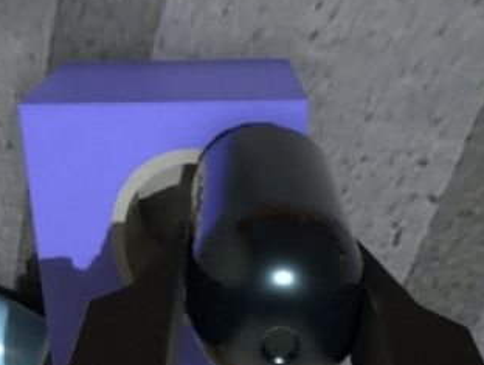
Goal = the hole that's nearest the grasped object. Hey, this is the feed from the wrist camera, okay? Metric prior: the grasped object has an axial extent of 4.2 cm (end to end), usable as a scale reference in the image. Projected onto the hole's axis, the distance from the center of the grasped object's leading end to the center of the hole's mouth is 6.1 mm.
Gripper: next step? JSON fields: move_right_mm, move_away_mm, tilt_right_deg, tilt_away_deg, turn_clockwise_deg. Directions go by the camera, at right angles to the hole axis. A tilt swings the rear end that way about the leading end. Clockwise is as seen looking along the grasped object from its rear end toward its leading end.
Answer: {"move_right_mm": -15.3, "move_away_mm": 13.3, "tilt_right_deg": 0, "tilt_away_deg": -5, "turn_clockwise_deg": 0}
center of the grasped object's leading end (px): [263, 202]
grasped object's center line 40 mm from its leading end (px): [279, 338]
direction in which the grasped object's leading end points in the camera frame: [0.05, -0.41, 0.91]
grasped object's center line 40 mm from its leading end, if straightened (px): [281, 321]
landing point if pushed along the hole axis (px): [261, 190]
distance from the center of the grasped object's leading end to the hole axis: 20 mm
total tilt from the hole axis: 5 degrees
